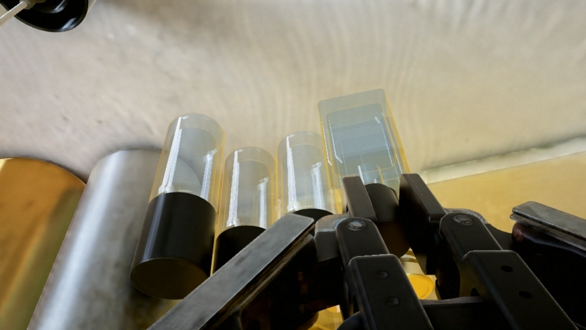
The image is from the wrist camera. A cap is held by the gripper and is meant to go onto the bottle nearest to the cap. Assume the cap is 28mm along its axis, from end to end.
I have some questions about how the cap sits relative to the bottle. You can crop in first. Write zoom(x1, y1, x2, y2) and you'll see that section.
zoom(270, 140, 410, 280)
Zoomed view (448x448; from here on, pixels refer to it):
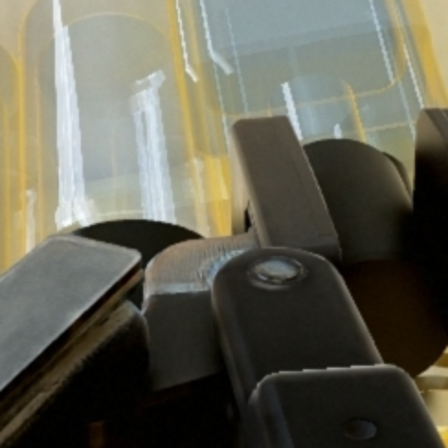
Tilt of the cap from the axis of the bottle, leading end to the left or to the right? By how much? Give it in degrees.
4 degrees left
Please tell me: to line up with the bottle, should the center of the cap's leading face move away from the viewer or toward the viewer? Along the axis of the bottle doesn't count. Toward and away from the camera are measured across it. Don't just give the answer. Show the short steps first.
Leading end at (330, 201), bottle at (324, 163)
Gap along the axis ≈ 8.8 mm
Pushed straight on, it lands at (319, 152)
Its miss has a component of 11.6 px toward the viewer
Scale that way ≈ 4.8 px/mm
Offset = 11.6 / 4.8 = 2.4 mm
Answer: Away
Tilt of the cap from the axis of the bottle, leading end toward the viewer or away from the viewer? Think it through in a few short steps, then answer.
If it were straight, the cap would be seen about 51° from end-on
It's seen about 34° from end-on
Its rear end leans 51 - 34 = 17° toward the viewer, so its leading end points away from the viewer
Answer: Away
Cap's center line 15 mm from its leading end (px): (353, 265)
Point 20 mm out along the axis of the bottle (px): (350, 279)
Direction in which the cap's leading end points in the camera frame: [-0.02, -0.45, 0.89]
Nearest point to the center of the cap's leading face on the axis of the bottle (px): (335, 212)
